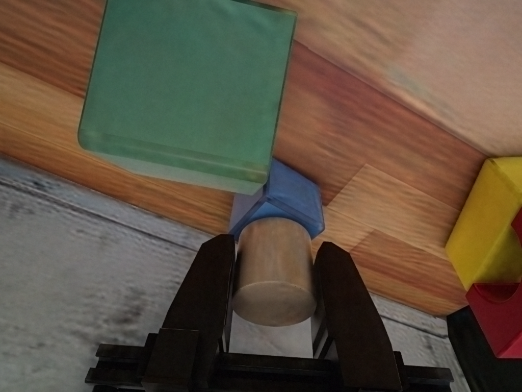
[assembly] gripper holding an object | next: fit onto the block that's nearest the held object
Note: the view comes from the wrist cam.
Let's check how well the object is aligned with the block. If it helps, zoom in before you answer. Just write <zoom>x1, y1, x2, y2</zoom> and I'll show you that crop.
<zoom>190, 150, 390, 350</zoom>
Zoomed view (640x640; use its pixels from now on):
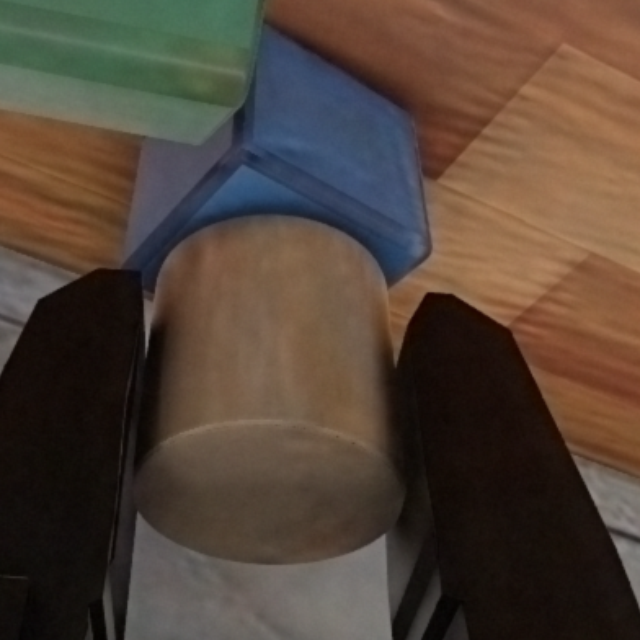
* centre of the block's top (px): (272, 269)
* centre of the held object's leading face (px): (270, 292)
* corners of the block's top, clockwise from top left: (236, 148), (438, 254), (301, 367), (115, 283)
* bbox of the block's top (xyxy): [115, 148, 438, 367]
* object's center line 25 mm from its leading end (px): (267, 469)
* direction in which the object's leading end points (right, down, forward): [0.05, -0.66, 0.75]
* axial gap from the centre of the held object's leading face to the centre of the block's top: 2 mm

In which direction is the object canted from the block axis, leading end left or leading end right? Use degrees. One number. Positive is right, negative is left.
-0.2

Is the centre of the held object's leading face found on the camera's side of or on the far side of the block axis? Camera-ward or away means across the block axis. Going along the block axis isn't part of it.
far side

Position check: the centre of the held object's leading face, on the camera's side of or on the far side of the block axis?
far side
